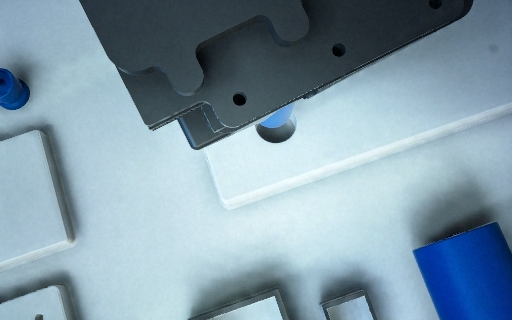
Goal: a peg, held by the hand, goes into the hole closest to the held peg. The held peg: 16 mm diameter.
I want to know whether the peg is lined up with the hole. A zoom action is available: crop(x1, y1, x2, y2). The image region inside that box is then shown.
crop(220, 50, 330, 160)
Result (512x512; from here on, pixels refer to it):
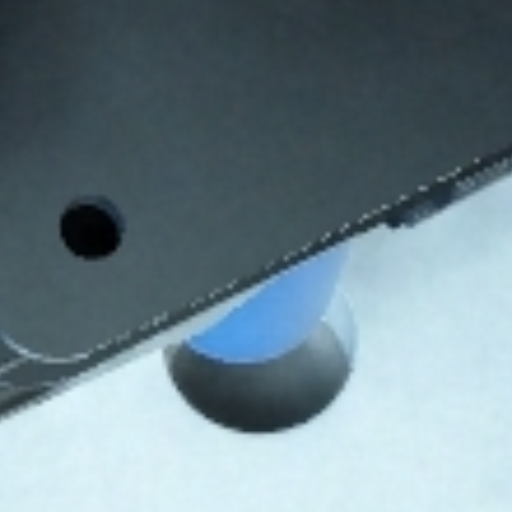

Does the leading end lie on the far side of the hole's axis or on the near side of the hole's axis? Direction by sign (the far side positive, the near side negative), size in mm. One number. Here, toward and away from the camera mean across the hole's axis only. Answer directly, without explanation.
3.7

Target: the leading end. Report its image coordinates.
[241, 271]

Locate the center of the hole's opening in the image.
[259, 339]

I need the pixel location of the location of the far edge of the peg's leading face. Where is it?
[240, 179]

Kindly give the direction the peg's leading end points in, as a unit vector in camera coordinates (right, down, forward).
[-0.01, 0.14, 0.99]

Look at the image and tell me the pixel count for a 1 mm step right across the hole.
11.4
